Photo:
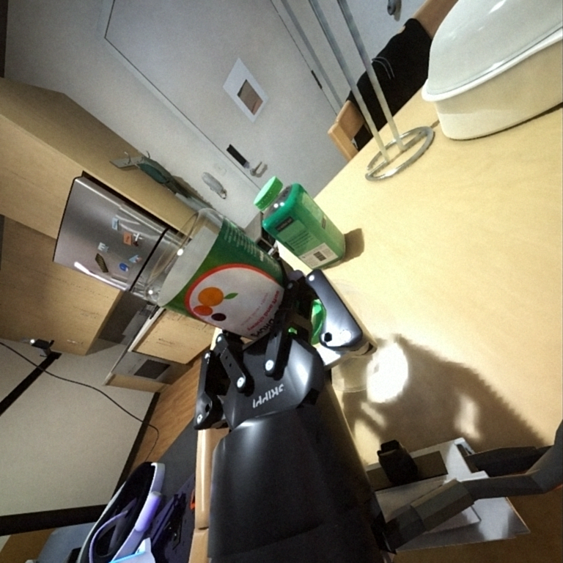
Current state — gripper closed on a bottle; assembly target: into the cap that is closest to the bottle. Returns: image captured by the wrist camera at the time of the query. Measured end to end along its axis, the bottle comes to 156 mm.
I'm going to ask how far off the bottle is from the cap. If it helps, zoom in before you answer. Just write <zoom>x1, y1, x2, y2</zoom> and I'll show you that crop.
<zoom>160, 220, 360, 420</zoom>
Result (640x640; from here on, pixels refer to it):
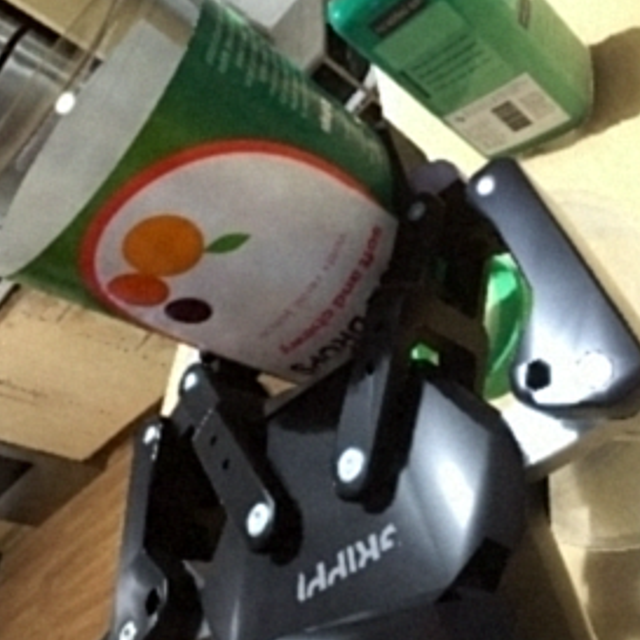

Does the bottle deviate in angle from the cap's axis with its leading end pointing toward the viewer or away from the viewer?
away

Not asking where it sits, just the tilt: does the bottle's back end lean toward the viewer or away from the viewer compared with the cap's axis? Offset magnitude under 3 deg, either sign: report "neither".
toward

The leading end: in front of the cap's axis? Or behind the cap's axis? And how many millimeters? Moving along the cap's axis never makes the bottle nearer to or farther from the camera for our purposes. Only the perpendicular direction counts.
in front, 3.8 mm

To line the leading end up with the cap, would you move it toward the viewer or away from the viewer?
away
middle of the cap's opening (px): (464, 317)
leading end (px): (444, 323)
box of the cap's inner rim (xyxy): [416, 257, 520, 385]
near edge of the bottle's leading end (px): (490, 351)
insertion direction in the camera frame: [0.71, 0.49, 0.50]
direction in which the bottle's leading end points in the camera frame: [0.64, 0.48, 0.61]
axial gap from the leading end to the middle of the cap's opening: 11.4 mm
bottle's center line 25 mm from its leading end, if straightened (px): (399, 298)
